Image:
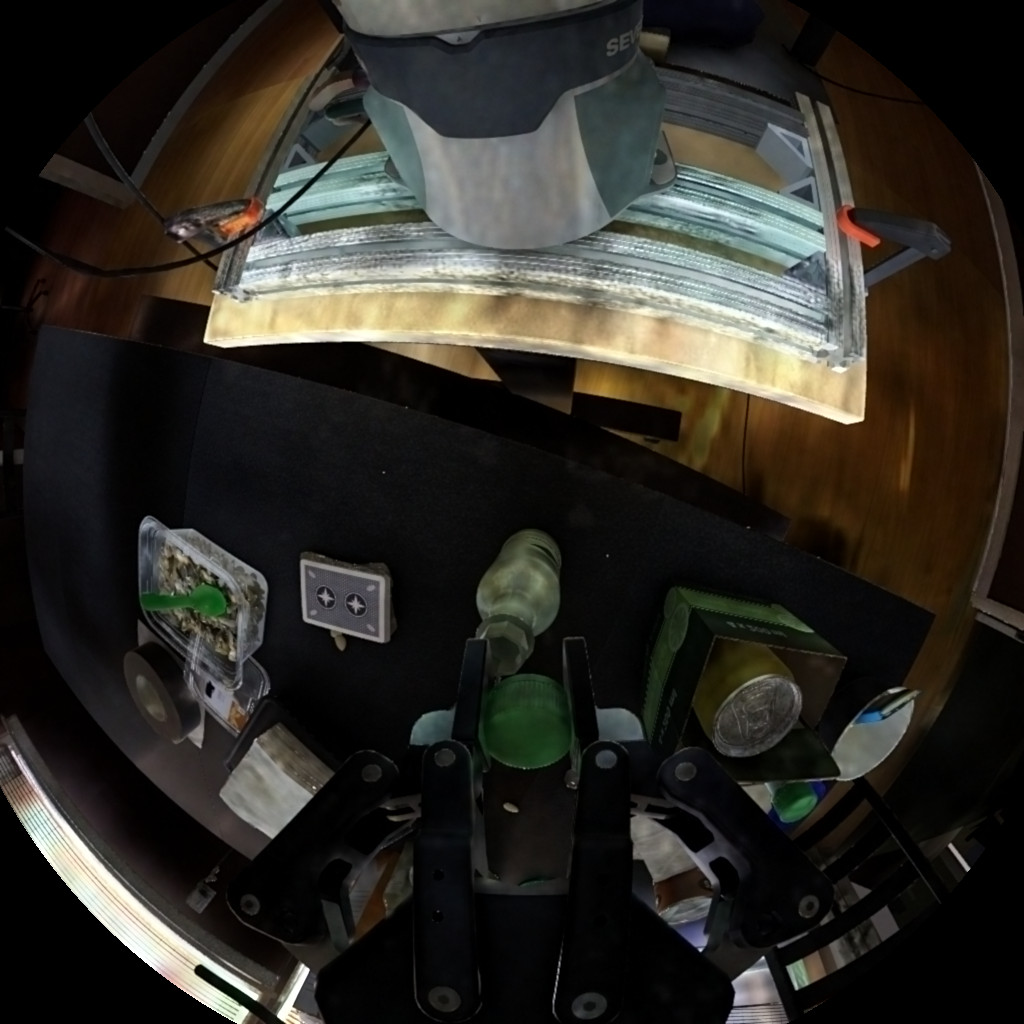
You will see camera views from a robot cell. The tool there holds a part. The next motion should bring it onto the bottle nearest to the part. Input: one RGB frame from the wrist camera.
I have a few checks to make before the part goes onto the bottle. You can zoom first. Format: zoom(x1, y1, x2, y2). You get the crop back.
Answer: zoom(410, 610, 640, 840)
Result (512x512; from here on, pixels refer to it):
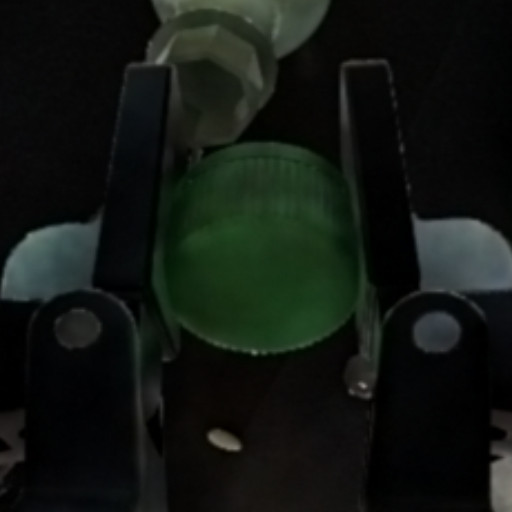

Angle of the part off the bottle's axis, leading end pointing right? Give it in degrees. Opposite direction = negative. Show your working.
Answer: Leading end at (263, 216)
10 mm back along its center line: (261, 262)
If it were straight, that would be at (256, 259)
The difference has a component of 5.5 px right
At about 7.66 px/mm, that's 5.5 / 7.66 = 0.7 mm
Its rear end leans asin(0.7 / 10) = 4° that way, so its leading end points left
Answer: -4

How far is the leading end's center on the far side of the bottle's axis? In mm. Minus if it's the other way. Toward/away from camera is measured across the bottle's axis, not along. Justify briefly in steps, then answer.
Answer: Leading end at (263, 216), bottle at (200, 100)
Gap along the axis ≈ 41.2 mm
Pushed straight on, it lands at (284, 84)
Its miss has a component of 34.3 px towards the camera
Scale that way ≈ 4.72 px/mm
Offset = 34.3 / 4.72 = 7.3 mm
Answer: -7.3

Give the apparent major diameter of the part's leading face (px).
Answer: 186

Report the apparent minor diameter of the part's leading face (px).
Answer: 141

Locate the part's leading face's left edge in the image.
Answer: (171, 199)

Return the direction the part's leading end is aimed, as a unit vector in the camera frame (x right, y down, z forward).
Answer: [0.06, -0.18, 0.98]

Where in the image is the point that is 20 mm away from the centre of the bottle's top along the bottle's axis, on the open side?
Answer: (181, 156)

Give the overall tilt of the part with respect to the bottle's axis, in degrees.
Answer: 4
